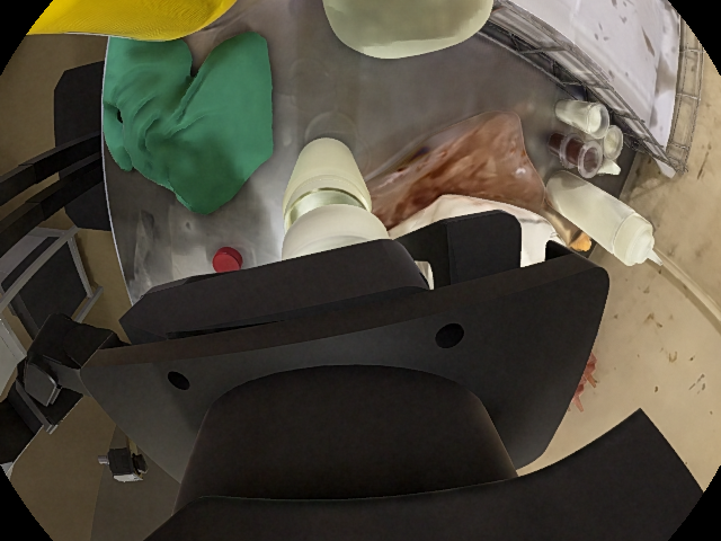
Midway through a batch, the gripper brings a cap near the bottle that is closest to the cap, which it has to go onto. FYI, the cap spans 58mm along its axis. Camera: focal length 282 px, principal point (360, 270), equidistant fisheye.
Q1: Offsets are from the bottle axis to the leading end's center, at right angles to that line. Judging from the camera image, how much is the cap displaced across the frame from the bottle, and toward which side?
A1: 4 mm toward the right
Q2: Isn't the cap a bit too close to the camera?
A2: No
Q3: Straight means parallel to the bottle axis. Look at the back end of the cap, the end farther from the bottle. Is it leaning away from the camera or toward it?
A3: Away
